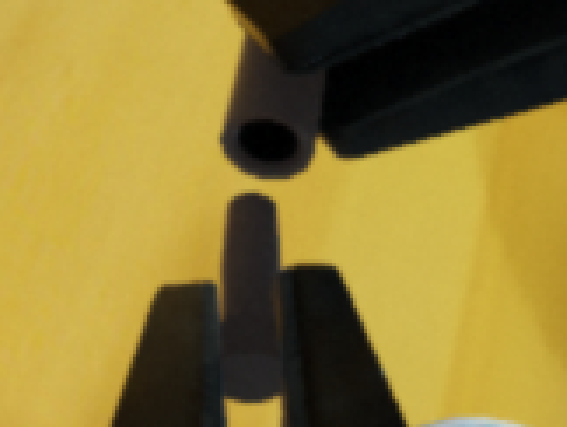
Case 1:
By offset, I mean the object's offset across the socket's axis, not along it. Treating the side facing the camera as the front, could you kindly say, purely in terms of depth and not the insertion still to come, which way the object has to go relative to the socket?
Toward the front
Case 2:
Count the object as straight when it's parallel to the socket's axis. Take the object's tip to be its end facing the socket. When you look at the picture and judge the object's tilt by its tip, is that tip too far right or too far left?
The tip is too far left.
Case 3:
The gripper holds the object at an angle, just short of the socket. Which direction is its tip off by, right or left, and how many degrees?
Left, 9 degrees
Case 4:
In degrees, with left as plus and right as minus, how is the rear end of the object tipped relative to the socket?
-9°
